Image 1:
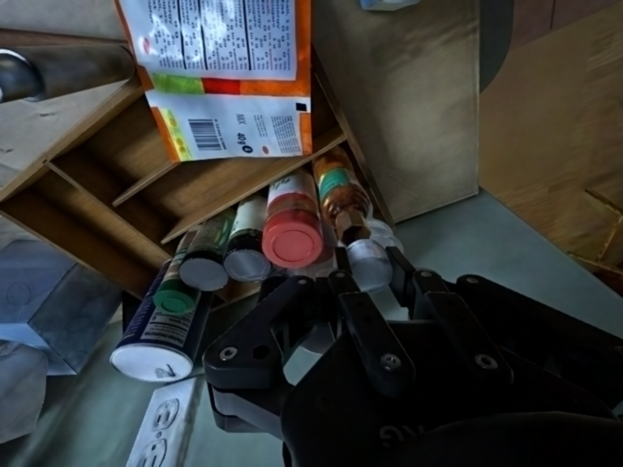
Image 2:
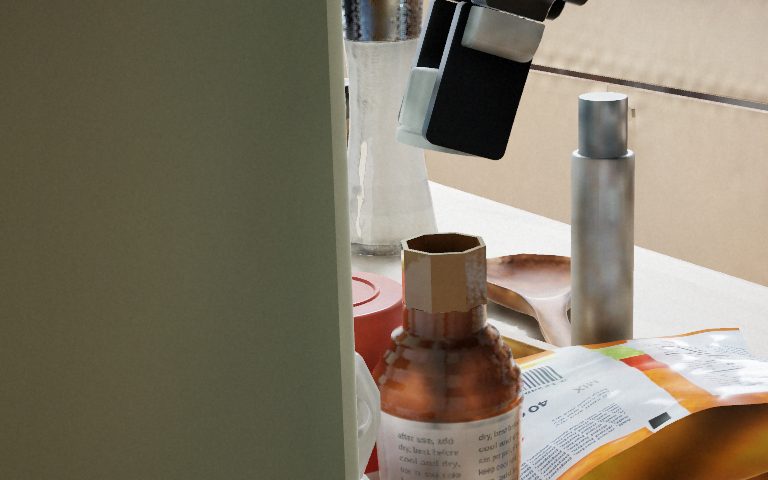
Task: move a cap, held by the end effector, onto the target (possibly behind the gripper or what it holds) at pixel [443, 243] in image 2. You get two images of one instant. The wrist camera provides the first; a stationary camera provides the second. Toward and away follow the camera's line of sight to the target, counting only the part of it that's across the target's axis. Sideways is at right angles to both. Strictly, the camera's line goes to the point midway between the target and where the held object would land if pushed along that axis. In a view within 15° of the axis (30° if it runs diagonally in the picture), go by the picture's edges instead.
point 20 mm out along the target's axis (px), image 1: x=361, y=254
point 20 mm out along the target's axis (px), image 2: x=441, y=172
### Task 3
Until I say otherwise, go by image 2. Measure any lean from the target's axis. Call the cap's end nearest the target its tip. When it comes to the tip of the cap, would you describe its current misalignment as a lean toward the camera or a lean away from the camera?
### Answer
Toward
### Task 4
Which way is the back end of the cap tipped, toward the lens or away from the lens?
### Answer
Away from the lens
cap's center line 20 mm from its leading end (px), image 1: x=369, y=276
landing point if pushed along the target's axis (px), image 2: x=450, y=242
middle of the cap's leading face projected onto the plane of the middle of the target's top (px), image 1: x=355, y=234
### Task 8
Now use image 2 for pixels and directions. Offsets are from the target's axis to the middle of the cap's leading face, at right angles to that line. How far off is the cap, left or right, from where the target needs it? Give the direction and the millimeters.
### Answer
2 mm right
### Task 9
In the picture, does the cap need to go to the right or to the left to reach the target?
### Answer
It needs to go to the left.
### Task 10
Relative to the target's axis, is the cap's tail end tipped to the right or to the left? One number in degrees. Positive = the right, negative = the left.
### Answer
10
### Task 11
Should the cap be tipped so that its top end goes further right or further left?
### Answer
left
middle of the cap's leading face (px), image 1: x=364, y=258
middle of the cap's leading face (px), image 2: x=448, y=148
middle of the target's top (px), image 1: x=355, y=236
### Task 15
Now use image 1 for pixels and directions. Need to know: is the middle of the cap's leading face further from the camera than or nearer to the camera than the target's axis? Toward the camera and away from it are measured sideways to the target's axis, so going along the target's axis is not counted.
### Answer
nearer
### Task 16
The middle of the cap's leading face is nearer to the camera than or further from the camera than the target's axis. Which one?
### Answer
nearer
